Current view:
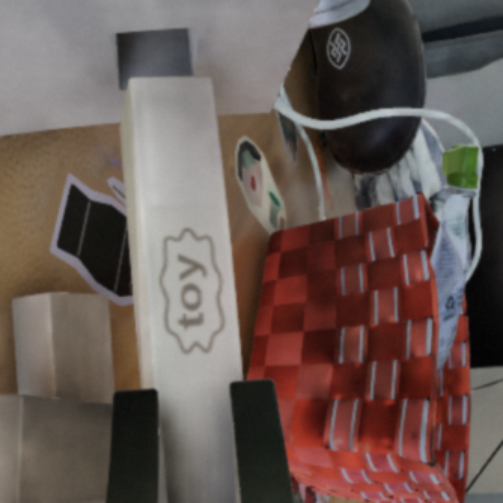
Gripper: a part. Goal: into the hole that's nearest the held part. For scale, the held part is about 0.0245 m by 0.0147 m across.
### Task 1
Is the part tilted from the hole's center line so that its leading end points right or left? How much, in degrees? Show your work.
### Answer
Leading end at [161, 101]
50 mm back along its center line: [185, 366]
If it were straight, that would be at [183, 366]
The difference has a component of 2.1 px right
At about 5.57 px/mm, that's 2.1 / 5.57 = 0.4 mm
Its tail end leans asin(0.4 / 50) = 0° that way
Answer: 0°
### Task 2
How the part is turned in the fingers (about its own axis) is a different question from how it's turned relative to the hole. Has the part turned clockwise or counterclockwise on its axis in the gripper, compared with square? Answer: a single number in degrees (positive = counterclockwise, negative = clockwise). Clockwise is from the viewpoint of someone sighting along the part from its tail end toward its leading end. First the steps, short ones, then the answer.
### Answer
Across its leading end, its midline runs from [123, 103] to [199, 100]
Square in the fingers, that would run from [123, 105] to [200, 97]
So it's rolled about 11° clockwise
Answer: -11
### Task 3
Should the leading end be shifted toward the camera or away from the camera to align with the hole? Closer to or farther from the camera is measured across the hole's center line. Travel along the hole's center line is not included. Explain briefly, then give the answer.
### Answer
Leading end at [161, 101], hole at [155, 61]
Gap along the axis ≈ 7.2 mm
Pushed straight in, it lands at [158, 68]
Its miss has a component of 6.9 px away from the camera
Scale that way ≈ 2.21 px/mm
Offset = 6.9 / 2.21 = 3.1 mm
Answer: Toward
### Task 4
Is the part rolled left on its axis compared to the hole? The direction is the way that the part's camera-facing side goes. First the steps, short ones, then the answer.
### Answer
Across its leading end, its midline runs from [123, 103] to [199, 100]
Matched to the hole, that would run from [123, 105] to [200, 98]
So it's rolled about 8° right
Answer: No
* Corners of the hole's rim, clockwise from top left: [108, 33], [199, 27], [193, 85], [119, 90]
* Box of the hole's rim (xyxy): [108, 27, 199, 90]
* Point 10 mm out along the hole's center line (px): [159, 109]
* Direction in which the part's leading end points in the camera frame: [-0.09, -1.00, 0.03]
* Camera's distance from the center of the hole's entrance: 11.9 cm
